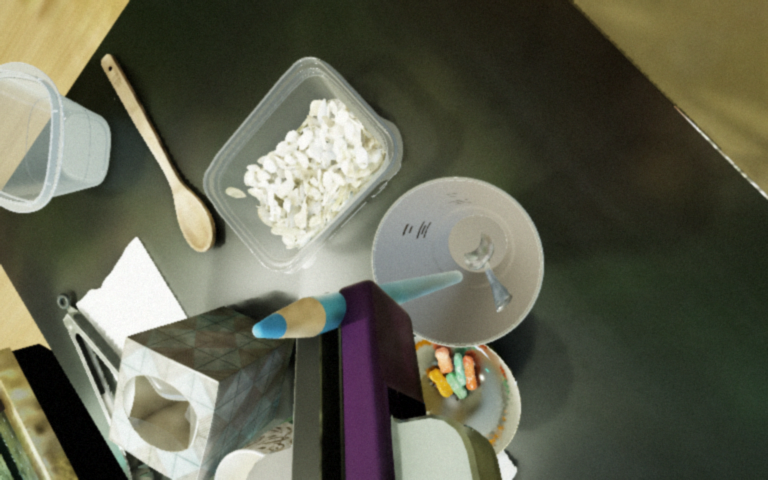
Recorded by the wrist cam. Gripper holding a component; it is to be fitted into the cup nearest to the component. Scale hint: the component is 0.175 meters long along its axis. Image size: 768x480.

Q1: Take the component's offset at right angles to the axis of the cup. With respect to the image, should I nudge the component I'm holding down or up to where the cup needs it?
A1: up

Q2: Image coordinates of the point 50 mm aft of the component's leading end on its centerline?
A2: [438, 281]

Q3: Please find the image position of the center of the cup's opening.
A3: [451, 263]

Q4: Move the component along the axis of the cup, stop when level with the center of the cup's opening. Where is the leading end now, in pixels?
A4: [457, 275]

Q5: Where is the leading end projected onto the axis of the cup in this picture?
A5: [450, 263]

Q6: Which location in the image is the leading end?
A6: [456, 276]

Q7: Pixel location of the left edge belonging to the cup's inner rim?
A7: [373, 260]

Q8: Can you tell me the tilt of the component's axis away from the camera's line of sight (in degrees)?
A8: 9°

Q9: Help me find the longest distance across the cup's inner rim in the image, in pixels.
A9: 168 px

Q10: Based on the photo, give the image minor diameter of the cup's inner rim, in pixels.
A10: 162 px

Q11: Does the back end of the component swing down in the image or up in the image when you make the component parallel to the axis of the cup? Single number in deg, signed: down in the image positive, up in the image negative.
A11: +6

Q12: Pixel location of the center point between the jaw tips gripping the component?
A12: [358, 309]

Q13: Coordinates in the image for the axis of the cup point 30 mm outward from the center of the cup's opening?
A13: [443, 270]

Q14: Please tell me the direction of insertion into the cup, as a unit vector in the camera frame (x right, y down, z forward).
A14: [0.31, -0.06, 0.95]
